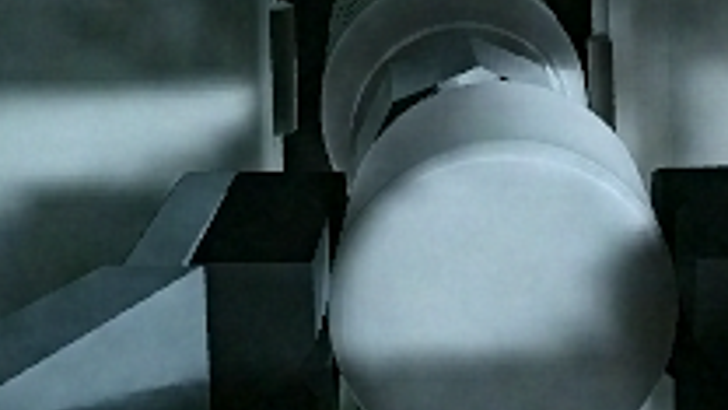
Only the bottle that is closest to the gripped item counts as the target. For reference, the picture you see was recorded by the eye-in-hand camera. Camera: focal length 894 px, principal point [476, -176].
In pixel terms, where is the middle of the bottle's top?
[474, 182]
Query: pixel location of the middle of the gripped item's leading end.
[497, 224]
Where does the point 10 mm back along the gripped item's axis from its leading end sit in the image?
[501, 286]
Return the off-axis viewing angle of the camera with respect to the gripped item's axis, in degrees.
30 degrees
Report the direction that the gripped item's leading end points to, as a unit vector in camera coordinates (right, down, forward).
[-0.01, -0.11, 0.99]
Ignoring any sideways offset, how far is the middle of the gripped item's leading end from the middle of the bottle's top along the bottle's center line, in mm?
4.7 mm
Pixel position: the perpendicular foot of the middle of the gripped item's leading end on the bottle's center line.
[479, 205]
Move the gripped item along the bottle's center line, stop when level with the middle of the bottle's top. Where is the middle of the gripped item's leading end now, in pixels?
[490, 200]
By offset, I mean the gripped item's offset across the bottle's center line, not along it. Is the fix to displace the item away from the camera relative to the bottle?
No
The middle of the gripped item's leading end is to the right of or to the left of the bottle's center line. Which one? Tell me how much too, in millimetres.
right, 1.2 mm
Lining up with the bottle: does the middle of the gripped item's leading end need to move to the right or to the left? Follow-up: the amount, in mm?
left, 1.2 mm
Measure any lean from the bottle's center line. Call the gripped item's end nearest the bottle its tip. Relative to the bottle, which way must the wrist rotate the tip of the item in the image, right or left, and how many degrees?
Left, 6 degrees
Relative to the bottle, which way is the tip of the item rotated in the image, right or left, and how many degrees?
Right, 6 degrees
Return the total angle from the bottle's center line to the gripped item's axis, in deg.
6 degrees
